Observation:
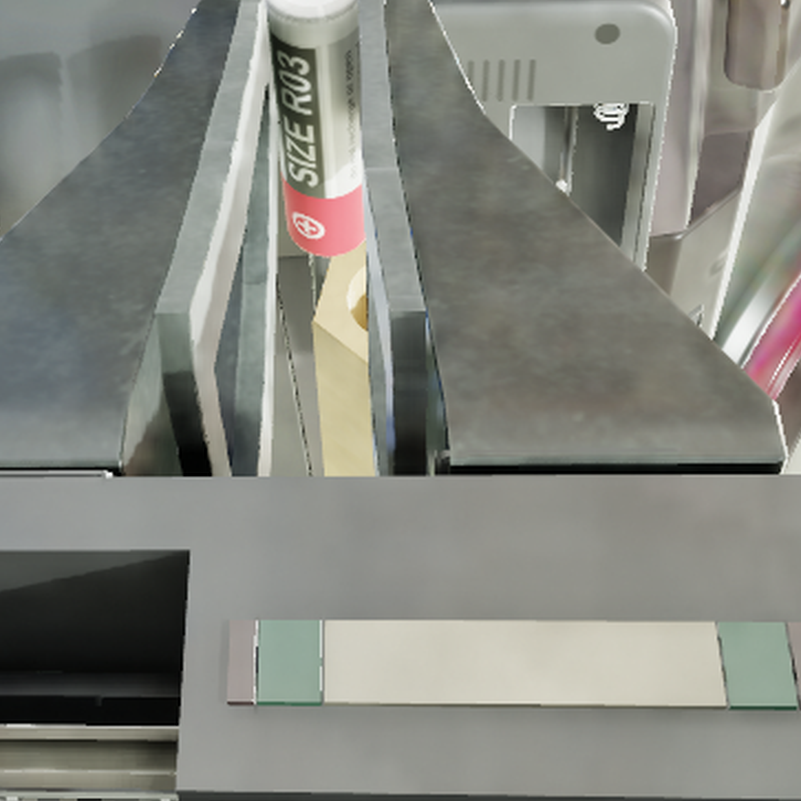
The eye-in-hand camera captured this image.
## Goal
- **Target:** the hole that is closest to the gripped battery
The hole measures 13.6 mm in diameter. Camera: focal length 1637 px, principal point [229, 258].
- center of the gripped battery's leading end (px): [330, 228]
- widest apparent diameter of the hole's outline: 106 px
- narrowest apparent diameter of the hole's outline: 87 px
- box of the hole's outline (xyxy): [348, 254, 453, 341]
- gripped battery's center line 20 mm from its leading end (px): [322, 128]
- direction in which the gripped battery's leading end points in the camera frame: [0.09, 0.54, 0.84]
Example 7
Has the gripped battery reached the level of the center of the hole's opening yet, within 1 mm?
no
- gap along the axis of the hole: 16.3 mm
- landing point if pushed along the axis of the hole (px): [334, 303]
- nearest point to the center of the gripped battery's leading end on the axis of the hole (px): [400, 222]
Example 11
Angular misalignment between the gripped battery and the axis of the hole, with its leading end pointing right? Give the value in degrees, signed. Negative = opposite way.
0
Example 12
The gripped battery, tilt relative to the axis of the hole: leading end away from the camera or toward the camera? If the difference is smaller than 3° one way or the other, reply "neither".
neither
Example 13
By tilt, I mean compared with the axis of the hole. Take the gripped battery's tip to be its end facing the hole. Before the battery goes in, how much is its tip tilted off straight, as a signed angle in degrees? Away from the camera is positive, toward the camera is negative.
+2°
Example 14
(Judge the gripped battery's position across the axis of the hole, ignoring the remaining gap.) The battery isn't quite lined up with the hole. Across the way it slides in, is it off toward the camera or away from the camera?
toward
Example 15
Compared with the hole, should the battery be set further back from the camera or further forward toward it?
Further back
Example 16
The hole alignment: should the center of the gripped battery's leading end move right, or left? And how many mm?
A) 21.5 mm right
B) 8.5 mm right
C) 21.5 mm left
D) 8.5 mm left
B
